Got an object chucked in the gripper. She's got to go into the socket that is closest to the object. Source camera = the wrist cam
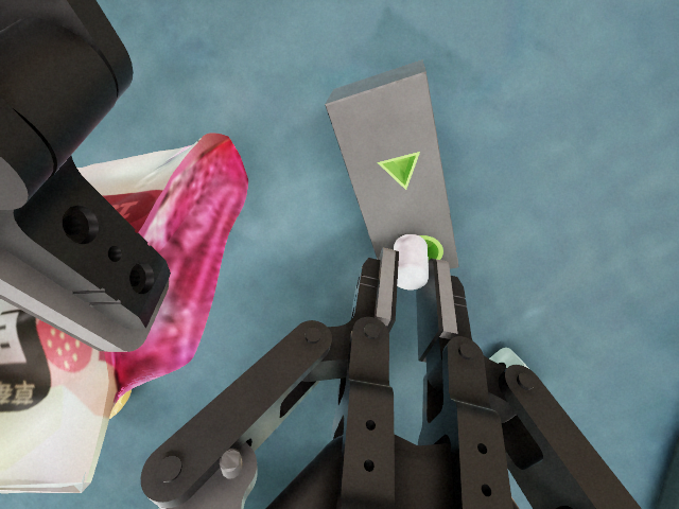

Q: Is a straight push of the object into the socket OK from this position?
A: No. Swing the object's rear end 2° right and 4° toward the camera, pivoting on its leading end. Move the object 5 mm right and 6 mm away from the camera. Then push it straight in.
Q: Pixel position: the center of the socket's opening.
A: (421, 252)
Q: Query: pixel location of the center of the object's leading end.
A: (410, 245)
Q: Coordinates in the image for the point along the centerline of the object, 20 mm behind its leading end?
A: (410, 277)
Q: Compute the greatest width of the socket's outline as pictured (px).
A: 35 px
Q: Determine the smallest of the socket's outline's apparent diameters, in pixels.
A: 26 px
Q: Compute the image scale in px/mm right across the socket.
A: 2.2
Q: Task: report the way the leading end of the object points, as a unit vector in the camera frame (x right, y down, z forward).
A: [0.16, -0.67, 0.73]
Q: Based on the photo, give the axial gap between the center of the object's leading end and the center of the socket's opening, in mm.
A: 2 mm
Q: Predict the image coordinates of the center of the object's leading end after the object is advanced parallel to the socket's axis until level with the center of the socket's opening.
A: (410, 243)
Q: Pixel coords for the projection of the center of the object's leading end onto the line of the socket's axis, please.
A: (421, 255)
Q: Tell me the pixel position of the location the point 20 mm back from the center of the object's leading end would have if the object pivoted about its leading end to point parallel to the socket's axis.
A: (411, 274)
